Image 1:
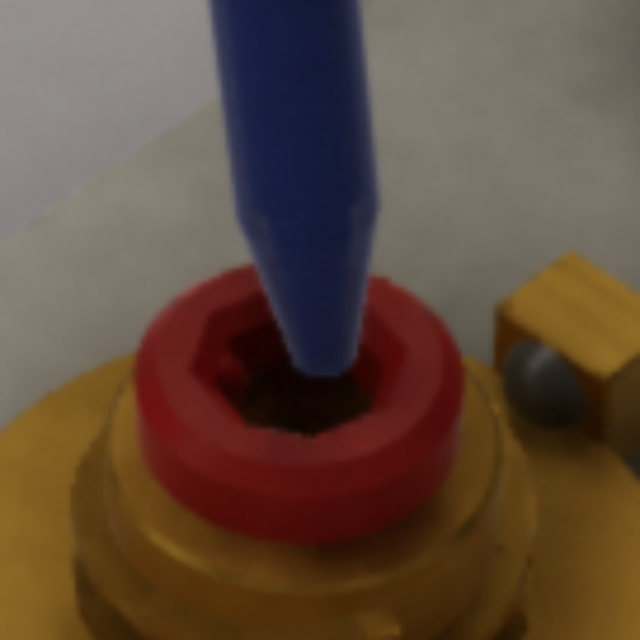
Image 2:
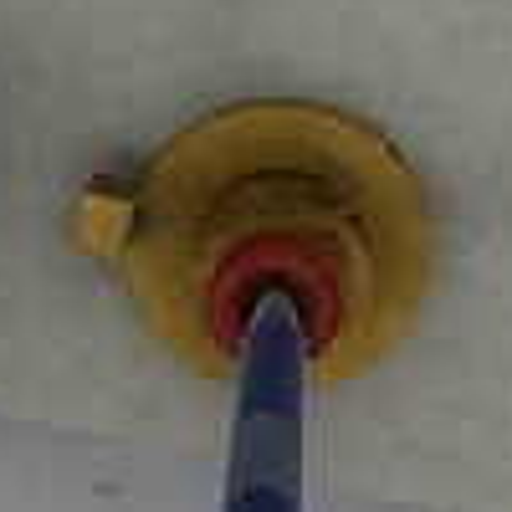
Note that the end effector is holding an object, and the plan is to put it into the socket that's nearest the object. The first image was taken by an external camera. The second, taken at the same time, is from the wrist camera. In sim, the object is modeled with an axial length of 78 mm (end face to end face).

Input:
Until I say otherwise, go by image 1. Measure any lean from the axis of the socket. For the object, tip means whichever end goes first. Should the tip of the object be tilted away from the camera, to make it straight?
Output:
Yes
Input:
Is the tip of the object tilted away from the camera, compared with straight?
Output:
No
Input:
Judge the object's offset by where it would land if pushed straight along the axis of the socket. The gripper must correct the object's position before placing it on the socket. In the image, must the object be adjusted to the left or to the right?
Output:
To the left
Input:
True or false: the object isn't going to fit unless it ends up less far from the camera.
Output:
False
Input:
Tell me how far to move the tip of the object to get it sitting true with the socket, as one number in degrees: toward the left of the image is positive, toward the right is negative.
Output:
5°
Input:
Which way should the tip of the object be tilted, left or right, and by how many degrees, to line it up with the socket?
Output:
Left, 5 degrees
